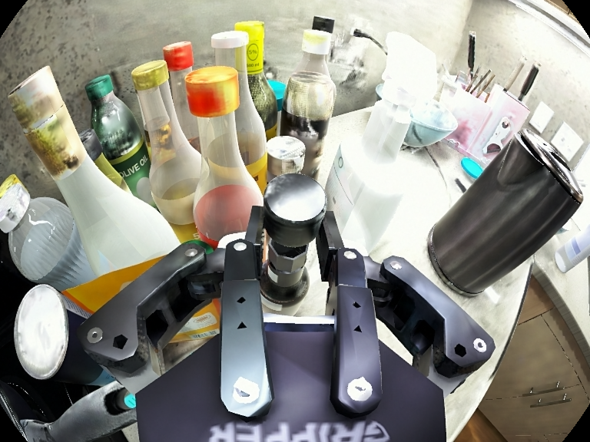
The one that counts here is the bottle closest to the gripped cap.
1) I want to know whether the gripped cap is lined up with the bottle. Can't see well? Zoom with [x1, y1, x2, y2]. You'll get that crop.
[220, 190, 350, 320]
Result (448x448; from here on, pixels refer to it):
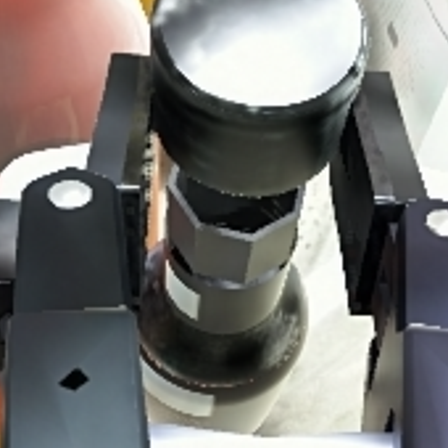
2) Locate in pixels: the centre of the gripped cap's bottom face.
(248, 108)
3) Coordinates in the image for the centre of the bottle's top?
(239, 176)
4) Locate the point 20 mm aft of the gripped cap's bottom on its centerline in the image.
(257, 37)
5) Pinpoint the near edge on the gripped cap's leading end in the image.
(236, 197)
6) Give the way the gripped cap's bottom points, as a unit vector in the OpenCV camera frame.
[-0.08, 0.53, 0.84]
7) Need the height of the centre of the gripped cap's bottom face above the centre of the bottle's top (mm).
24 mm
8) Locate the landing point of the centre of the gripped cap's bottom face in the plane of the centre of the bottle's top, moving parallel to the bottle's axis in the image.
(238, 180)
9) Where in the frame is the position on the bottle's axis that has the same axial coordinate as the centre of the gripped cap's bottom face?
(249, 103)
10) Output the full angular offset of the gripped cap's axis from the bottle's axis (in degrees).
3.3 degrees
